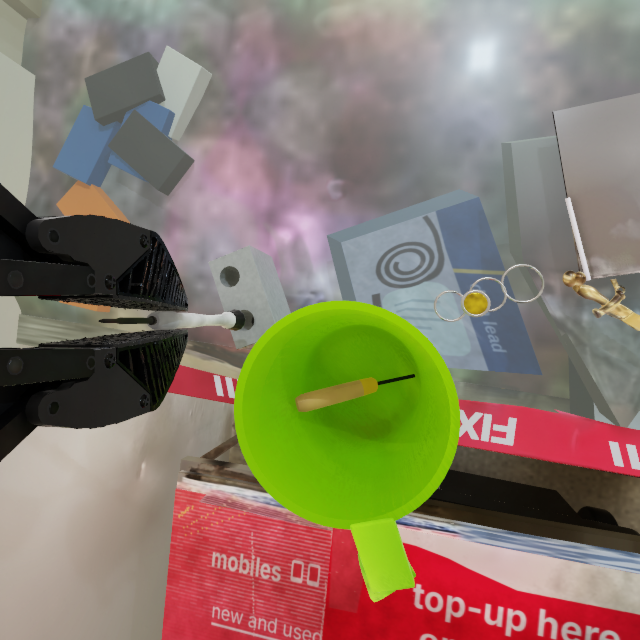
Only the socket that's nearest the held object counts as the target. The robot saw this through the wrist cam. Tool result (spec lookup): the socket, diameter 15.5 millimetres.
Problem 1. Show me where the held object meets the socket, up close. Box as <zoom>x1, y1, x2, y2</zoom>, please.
<zoom>200, 270, 300, 370</zoom>
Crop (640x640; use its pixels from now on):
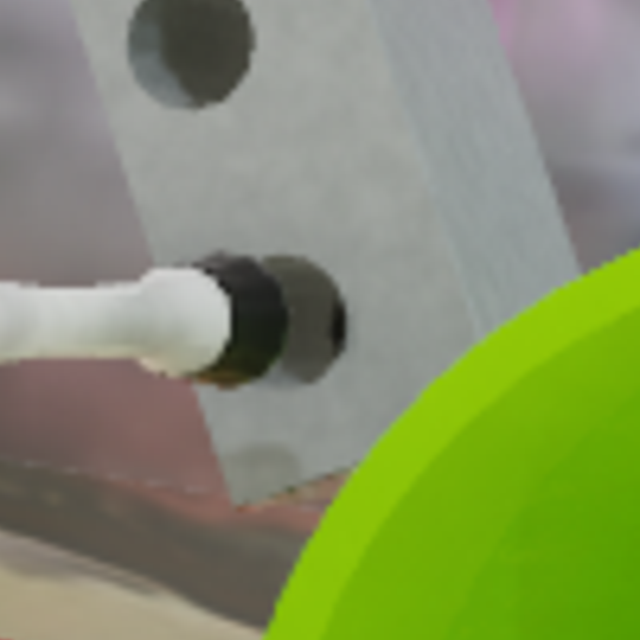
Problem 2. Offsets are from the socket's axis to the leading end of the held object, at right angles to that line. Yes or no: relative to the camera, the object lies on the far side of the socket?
No
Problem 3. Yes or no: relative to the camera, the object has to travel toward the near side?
No
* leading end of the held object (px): (229, 320)
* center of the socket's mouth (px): (281, 323)
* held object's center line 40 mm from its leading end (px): (57, 321)
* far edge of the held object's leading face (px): (164, 318)
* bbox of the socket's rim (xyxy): [216, 253, 347, 392]
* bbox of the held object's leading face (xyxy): [164, 252, 294, 389]
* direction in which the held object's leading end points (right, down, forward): [0.18, 0.00, 0.98]
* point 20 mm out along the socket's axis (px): (210, 320)
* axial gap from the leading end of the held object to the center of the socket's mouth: 25.6 mm
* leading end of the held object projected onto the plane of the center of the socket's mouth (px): (319, 323)
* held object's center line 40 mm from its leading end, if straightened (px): (50, 314)
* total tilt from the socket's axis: 1°
